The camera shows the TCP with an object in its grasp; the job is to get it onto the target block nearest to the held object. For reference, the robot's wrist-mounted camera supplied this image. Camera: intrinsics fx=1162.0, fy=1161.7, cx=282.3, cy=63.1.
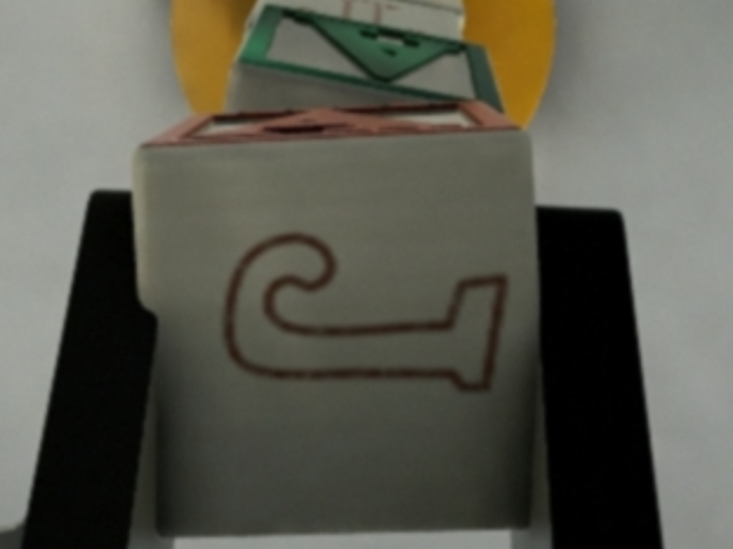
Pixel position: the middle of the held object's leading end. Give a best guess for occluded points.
x=343, y=257

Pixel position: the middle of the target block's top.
x=343, y=218

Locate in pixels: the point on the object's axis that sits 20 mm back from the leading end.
x=340, y=305

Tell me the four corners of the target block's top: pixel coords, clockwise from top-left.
x=229, y=58, x=512, y=114, x=450, y=369, x=186, y=314

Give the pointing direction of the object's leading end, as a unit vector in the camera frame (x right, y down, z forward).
[0.06, -0.04, 1.00]

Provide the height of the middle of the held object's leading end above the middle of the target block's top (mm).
10.5 mm

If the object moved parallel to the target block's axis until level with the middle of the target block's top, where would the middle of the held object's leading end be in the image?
x=347, y=216

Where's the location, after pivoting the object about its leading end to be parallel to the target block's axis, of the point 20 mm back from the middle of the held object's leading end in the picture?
x=333, y=357

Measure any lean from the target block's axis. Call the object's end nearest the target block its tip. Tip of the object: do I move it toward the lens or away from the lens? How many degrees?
Toward the lens, 13.1°

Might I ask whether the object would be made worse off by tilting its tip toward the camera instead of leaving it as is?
No

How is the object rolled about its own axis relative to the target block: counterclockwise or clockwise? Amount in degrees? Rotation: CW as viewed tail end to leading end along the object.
counterclockwise, 14.2°

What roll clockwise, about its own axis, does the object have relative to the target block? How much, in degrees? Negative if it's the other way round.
-14.2
